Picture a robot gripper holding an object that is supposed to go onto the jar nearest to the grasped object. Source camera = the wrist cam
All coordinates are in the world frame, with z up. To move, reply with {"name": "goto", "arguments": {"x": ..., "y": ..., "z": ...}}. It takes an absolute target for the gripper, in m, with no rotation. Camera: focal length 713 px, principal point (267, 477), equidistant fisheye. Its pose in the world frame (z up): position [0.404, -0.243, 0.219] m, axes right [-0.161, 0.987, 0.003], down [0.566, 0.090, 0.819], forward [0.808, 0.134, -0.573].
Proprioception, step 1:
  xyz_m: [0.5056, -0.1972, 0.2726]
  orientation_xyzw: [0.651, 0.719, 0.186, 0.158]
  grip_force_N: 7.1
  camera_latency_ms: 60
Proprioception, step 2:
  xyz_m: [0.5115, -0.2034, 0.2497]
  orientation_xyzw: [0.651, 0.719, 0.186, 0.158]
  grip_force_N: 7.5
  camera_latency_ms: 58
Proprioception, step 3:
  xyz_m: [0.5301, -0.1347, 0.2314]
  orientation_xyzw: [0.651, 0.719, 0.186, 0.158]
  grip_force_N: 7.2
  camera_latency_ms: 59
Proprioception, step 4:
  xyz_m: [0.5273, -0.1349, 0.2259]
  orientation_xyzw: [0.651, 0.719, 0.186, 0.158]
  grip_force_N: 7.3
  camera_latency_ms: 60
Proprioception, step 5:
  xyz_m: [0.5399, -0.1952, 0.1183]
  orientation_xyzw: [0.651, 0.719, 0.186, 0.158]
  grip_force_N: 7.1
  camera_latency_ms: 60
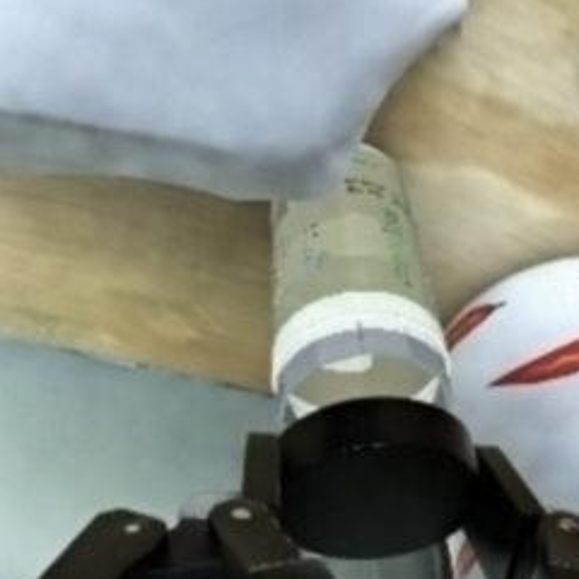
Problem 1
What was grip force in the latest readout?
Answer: 7.1 N
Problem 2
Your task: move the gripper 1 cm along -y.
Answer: {"name": "goto", "arguments": {"x": 0.5399, "y": -0.2052, "z": 0.1183}}
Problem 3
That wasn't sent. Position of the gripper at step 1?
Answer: [0.5056, -0.1972, 0.2726]
